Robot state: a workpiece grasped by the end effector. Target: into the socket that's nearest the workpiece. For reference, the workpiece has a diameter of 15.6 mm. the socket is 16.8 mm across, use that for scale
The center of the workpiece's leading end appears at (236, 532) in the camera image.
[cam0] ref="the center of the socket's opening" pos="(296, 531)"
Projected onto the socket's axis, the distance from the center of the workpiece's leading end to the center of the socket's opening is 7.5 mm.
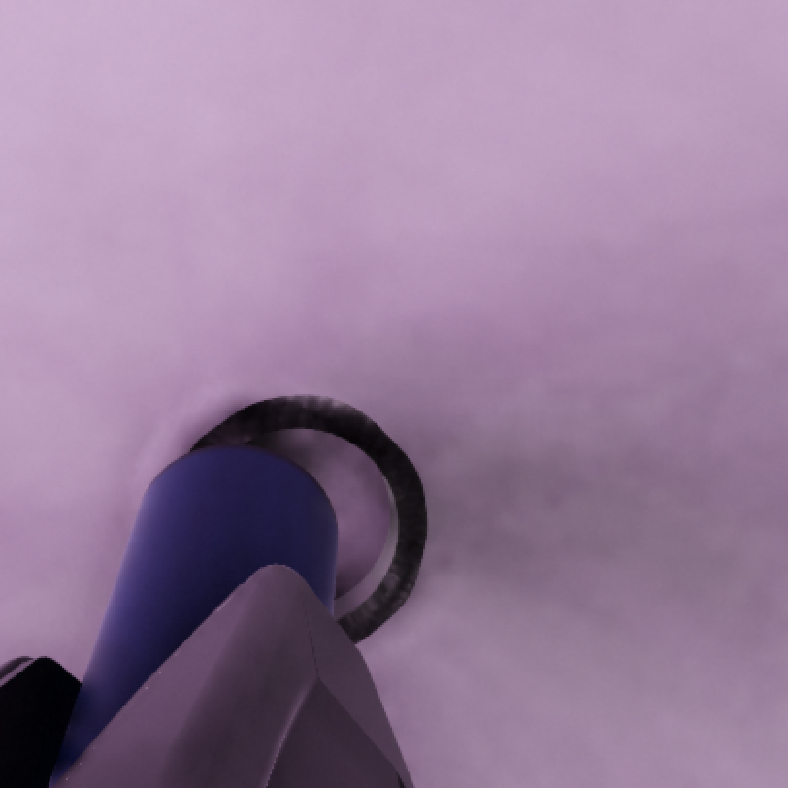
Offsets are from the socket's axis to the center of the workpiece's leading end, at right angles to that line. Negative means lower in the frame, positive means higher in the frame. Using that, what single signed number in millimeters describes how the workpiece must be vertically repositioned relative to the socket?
-1.0 mm

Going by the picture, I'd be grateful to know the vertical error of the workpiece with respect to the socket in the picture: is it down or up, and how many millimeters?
Up, 1.0 mm

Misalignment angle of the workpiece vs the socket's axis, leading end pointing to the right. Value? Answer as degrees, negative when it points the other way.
4

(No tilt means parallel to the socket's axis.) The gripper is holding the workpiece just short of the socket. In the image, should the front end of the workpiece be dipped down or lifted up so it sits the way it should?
down

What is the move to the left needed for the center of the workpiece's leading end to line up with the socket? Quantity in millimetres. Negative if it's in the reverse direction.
-4.7
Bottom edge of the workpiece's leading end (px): (238, 616)
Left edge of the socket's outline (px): (193, 529)
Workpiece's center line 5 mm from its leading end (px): (230, 566)
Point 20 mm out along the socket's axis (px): (302, 578)
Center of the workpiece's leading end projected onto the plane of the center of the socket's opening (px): (238, 518)
